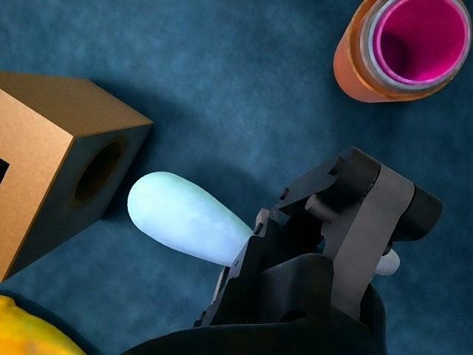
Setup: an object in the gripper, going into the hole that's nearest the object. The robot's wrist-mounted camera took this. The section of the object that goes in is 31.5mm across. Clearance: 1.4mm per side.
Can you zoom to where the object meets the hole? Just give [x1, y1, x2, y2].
[20, 75, 300, 355]
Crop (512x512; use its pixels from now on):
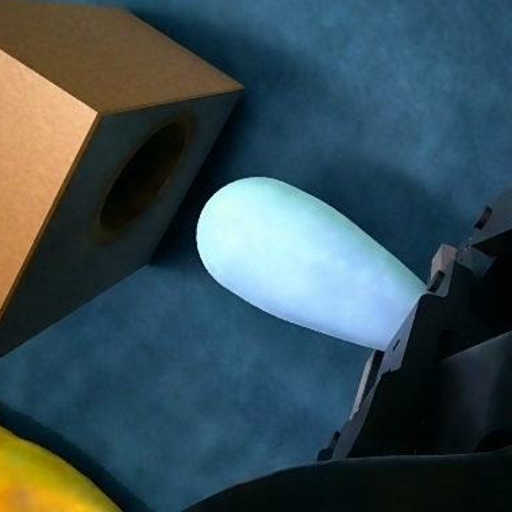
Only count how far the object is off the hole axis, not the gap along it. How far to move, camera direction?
4 mm away from the camera.
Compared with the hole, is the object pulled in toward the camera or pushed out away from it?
Pulled in
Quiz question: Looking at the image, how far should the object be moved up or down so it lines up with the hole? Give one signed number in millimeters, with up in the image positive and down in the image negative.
-2 mm
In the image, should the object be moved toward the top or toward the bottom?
Bottom
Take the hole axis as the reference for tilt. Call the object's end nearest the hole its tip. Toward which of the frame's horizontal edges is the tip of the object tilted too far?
Toward the bottom edge
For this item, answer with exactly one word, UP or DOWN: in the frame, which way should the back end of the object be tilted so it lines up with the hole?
DOWN
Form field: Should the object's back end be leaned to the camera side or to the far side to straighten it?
The back end should be leaned 6° to the camera side.
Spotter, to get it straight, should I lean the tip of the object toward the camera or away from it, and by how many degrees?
Away from the camera, 6°
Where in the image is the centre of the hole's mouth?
[145, 176]
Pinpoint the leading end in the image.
[205, 206]
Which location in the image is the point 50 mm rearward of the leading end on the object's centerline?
[375, 300]
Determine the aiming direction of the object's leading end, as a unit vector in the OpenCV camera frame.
[-0.86, -0.49, -0.12]
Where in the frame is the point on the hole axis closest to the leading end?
[204, 214]
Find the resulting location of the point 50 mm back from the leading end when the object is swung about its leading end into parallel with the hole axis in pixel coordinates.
[370, 313]
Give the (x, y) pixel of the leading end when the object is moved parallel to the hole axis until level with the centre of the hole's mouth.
[145, 167]
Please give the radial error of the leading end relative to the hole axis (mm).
5 mm
